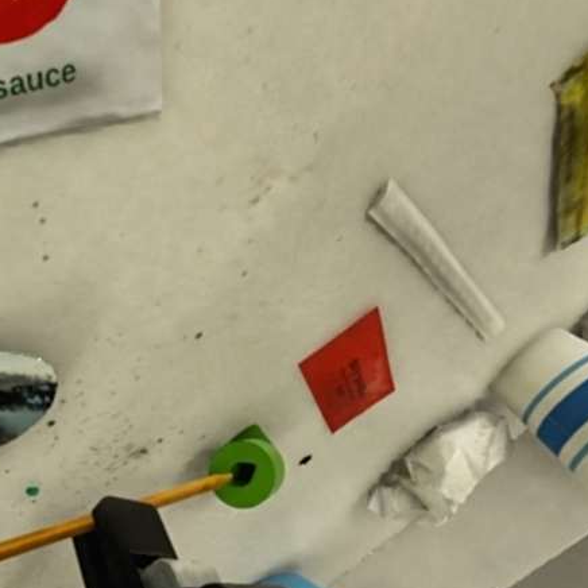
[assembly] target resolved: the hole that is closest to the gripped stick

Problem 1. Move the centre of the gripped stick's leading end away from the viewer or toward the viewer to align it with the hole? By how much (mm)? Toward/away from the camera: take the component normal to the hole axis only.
toward, 5.0 mm
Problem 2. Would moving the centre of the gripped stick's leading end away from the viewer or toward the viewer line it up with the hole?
toward
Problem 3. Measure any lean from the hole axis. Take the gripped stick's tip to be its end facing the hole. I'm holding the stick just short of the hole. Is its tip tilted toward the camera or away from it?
Toward the camera.
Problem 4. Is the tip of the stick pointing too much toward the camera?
Yes
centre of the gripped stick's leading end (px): (224, 478)
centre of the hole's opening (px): (240, 474)
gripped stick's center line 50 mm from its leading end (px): (166, 498)
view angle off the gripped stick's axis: 26.7°
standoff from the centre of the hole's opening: 10.7 mm
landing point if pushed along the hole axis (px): (230, 476)
